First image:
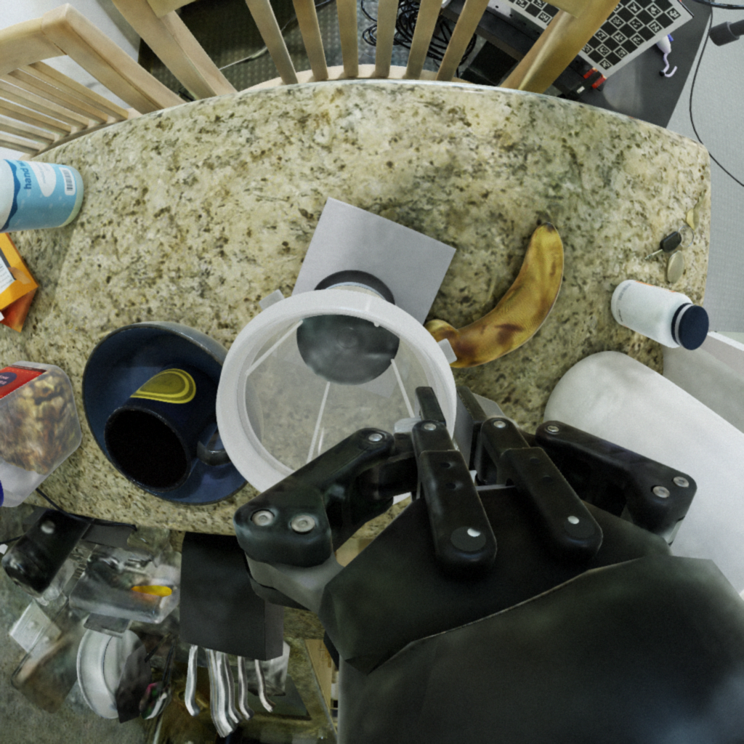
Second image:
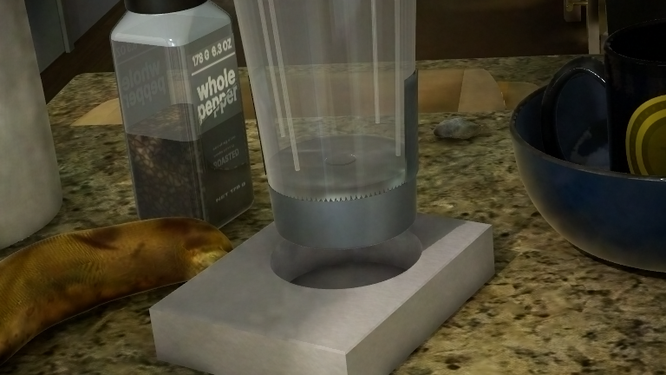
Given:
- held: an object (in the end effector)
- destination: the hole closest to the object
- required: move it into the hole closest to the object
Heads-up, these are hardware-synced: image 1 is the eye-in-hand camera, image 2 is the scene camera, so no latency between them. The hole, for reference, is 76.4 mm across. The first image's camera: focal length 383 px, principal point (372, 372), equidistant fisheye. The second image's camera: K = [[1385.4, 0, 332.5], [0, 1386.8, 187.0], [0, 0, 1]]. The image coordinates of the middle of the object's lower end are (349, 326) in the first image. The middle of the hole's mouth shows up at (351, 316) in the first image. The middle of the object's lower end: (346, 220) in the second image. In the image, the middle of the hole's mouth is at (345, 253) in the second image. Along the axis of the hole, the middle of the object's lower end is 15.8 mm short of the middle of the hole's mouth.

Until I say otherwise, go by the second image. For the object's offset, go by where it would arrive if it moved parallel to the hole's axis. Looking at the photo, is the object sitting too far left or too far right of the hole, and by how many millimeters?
Too far right, 1.8 mm

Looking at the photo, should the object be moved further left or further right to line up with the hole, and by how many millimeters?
Further left, 1.8 mm

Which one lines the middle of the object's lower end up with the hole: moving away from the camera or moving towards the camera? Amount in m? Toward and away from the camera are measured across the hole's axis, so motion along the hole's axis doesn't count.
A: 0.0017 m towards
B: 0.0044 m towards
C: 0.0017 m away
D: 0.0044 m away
B
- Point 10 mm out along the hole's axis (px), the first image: (350, 318)
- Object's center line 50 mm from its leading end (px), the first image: (346, 345)
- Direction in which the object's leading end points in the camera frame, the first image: [-0.01, -0.37, 0.93]
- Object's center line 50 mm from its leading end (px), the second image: (337, 126)
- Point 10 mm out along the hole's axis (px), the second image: (343, 235)
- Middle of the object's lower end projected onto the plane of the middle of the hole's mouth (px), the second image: (349, 249)
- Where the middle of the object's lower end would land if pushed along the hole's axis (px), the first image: (350, 321)
